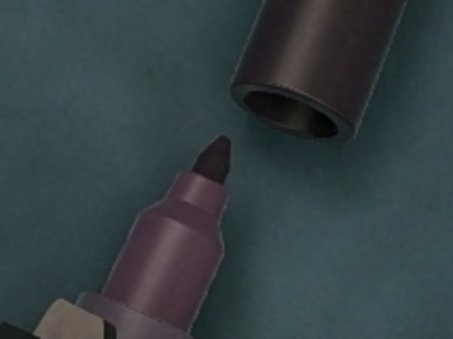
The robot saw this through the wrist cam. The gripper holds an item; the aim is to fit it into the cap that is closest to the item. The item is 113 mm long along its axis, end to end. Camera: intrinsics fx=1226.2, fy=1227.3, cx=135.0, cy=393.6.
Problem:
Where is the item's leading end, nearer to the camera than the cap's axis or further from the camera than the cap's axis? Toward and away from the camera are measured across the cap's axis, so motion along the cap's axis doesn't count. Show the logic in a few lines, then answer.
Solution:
Leading end at (225, 137), cap at (290, 114)
Gap along the axis ≈ 6.9 mm
Pushed straight in, it lands at (245, 86)
Its miss has a component of 9.7 px nearer to the camera
Scale that way ≈ 2.42 px/mm
Offset = 9.7 / 2.42 = 4.0 mm
Answer: nearer
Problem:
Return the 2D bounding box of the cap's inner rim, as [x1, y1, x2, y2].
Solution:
[245, 92, 336, 136]
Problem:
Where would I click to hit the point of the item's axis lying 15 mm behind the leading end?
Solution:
(176, 244)
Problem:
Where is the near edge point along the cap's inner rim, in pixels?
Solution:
(297, 100)
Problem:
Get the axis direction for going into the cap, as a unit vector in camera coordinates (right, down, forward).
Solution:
[0.37, -0.93, 0.05]
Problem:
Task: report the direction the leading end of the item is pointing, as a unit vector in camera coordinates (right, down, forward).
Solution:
[0.41, -0.91, 0.07]
